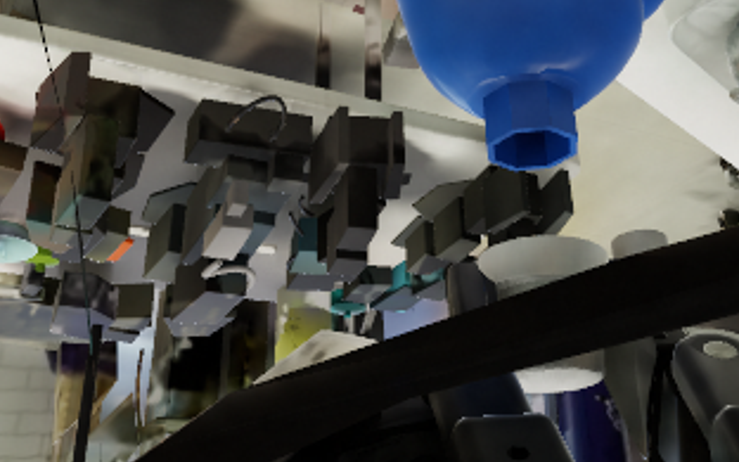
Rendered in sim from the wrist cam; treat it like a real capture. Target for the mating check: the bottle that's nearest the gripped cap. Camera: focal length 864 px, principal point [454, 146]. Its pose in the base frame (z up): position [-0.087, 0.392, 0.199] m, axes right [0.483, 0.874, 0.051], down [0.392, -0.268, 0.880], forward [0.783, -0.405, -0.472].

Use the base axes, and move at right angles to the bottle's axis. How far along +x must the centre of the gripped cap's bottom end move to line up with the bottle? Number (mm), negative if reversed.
2
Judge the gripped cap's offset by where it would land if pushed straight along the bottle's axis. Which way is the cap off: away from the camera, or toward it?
toward
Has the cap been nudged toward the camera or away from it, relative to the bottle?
Toward it
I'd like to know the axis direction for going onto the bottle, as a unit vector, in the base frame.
[0.00, 0.00, -1.00]
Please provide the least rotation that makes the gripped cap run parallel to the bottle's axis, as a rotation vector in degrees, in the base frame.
[-1, 0, 0]
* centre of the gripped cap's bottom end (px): [542, 258]
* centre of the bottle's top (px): [532, 149]
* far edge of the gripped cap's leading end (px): [544, 279]
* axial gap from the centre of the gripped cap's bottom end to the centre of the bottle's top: 25 mm
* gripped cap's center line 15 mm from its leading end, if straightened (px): [550, 334]
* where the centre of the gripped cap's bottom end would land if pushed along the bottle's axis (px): [530, 144]
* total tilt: 1°
